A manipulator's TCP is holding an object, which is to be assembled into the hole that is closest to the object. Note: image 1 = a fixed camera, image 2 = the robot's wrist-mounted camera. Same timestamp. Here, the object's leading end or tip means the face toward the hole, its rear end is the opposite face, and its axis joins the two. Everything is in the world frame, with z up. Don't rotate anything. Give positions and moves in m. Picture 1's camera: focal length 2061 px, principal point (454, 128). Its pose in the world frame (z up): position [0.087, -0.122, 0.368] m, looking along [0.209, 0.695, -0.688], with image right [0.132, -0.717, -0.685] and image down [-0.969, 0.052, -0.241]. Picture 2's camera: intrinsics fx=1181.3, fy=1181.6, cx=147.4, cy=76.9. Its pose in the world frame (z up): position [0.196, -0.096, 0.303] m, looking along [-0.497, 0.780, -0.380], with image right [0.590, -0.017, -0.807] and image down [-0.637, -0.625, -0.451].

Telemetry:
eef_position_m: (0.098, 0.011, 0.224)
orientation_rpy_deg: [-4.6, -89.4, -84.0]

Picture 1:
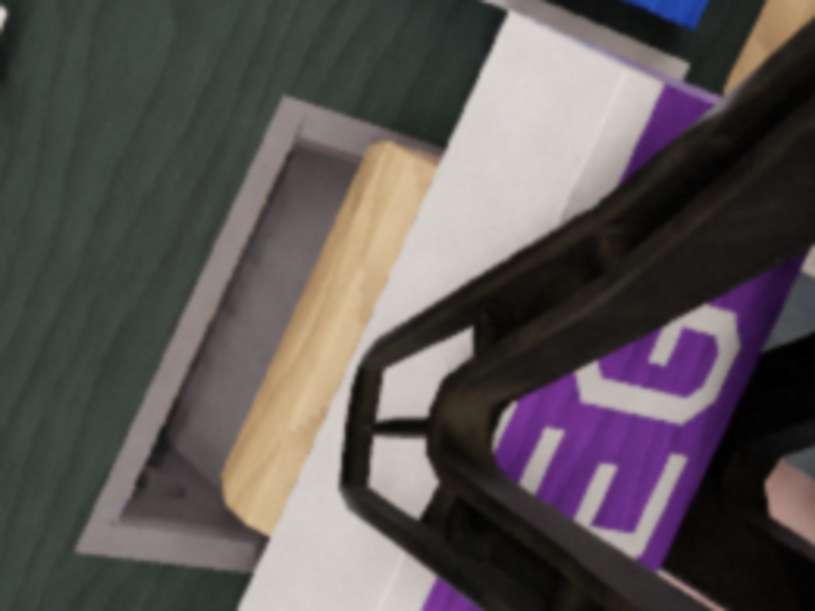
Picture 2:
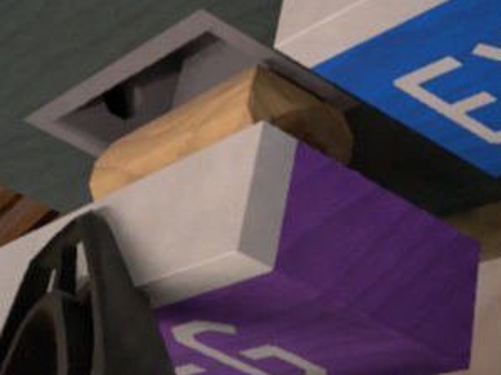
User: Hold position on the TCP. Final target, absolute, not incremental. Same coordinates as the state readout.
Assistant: (0.098, 0.011, 0.224)
